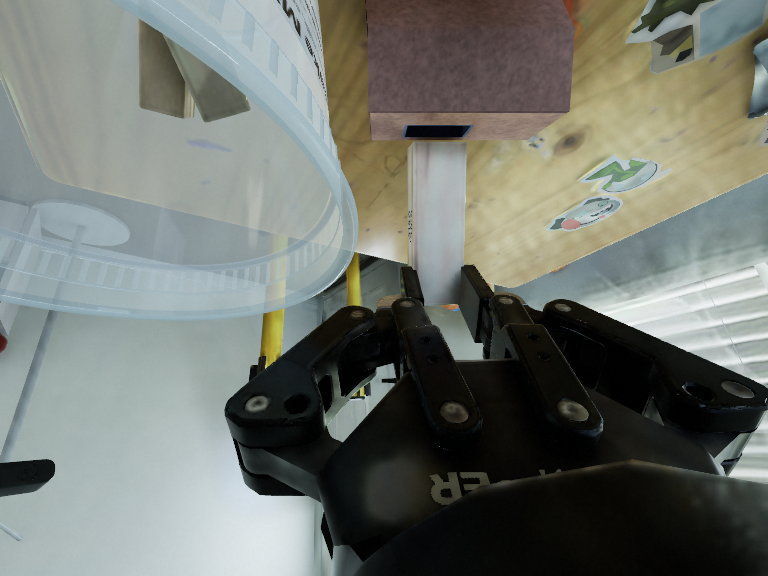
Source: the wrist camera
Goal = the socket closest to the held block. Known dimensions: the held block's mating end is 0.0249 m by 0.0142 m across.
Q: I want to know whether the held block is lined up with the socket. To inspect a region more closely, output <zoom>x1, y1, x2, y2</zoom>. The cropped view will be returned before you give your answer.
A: <zoom>280, 50, 590, 360</zoom>
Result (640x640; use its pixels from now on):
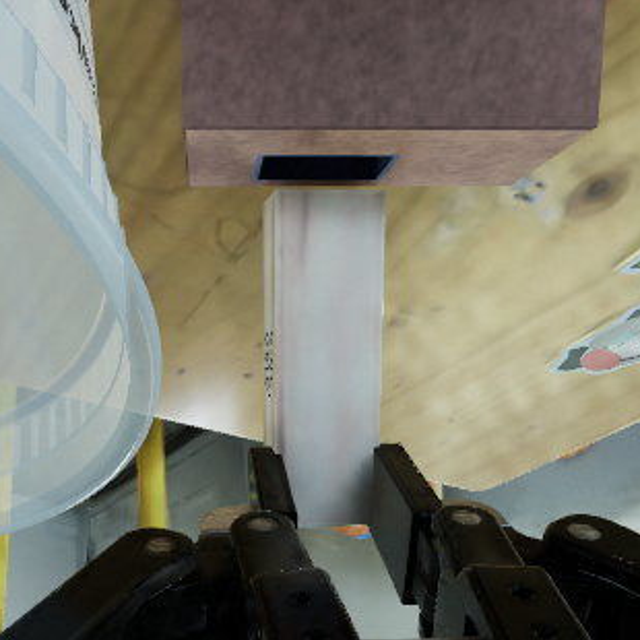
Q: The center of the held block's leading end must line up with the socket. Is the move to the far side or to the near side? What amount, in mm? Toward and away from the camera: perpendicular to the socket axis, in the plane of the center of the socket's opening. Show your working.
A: Leading end at (322,196), socket at (322,168)
Gap along the axis ≈ 3.4 mm
Pushed straight in, it lands at (322,180)
Its miss has a component of 11.9 px to the far side
Scale that way ≈ 1.42 px/mm
Offset = 11.9 / 1.42 = 8.4 mm
Answer: Near side, 8.4 mm
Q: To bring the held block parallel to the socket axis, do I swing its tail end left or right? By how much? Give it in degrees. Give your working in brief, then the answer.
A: Leading end at (322,196)
50 mm back along its center line: (320,418)
If it were straight, that would be at (319,419)
The difference has a component of 0.9 px right
At about 4.28 px/mm, that's 0.9 / 4.28 = 0.2 mm
Its tail end leans asin(0.2 / 50) = 0° that way
Answer: 0 degrees
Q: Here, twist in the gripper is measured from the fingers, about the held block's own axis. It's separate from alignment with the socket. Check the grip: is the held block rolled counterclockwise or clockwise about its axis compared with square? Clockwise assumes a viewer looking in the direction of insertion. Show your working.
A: Across its leading end, its midline runs from (268,195) to (375,197)
Square in the fingers, that would run from (267,196) to (377,195)
So it's rolled about 7° clockwise
Answer: Clockwise
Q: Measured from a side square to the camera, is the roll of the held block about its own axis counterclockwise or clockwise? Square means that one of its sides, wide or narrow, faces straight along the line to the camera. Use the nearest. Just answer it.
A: Clockwise
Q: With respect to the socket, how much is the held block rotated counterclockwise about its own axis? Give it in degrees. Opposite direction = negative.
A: -7
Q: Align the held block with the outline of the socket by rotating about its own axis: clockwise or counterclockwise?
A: Counterclockwise
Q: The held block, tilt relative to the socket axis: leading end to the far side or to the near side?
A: Near side
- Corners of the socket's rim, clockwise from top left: (263,155), (394,155), (375,179), (257,179)
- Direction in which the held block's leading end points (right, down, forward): [-0.02, -0.98, -0.17]
